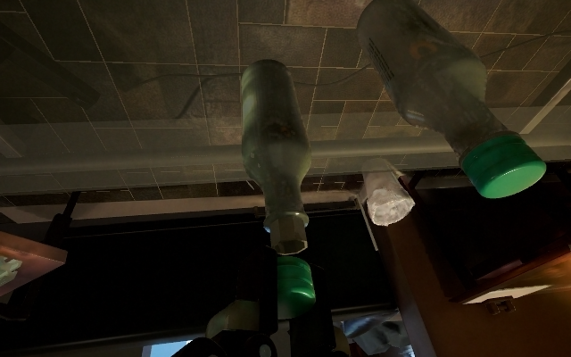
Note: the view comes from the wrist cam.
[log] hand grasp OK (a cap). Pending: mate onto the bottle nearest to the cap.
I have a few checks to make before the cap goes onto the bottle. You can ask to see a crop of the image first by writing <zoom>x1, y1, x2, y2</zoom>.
<zoom>210, 180, 360, 330</zoom>
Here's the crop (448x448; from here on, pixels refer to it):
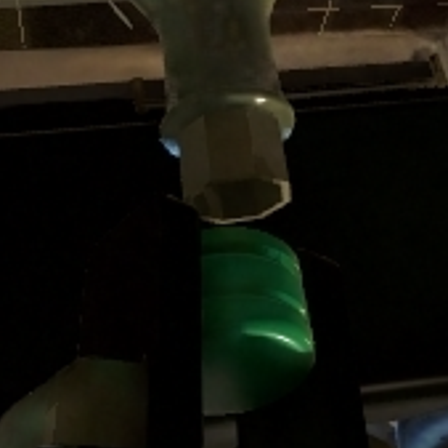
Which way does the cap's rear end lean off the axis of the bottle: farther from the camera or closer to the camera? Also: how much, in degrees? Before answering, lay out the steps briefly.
If it were straight, the cap would be seen about 71° from end-on
It's seen about 57° from end-on
Its rear end leans 71 - 57 = 14° closer to the camera, so its leading end points farther from the camera
Answer: closer, 14°
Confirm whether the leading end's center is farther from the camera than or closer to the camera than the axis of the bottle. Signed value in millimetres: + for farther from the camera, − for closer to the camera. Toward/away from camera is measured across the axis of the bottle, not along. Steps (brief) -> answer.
Leading end at (220, 275), bottle at (237, 200)
Gap along the axis ≈ 16.2 mm
Pushed straight on, it lands at (209, 183)
Its miss has a component of 20.3 px closer to the camera
Scale that way ≈ 2.41 px/mm
Offset = 20.3 / 2.41 = 8.4 mm
Answer: -8.4
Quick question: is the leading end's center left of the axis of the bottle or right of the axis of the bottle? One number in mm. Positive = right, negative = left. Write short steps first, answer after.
Leading end at (220, 275), bottle at (237, 200)
Gap along the axis ≈ 16.2 mm
Pushed straight on, it lands at (209, 183)
Its miss has a component of 25.7 px left
Scale that way ≈ 5.56 px/mm
Offset = 25.7 / 5.56 = 4.6 mm
Answer: -4.6
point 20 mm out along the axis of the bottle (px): (253, 311)
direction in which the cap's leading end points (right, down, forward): [-0.10, -0.61, 0.79]
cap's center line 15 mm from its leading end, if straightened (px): (231, 373)
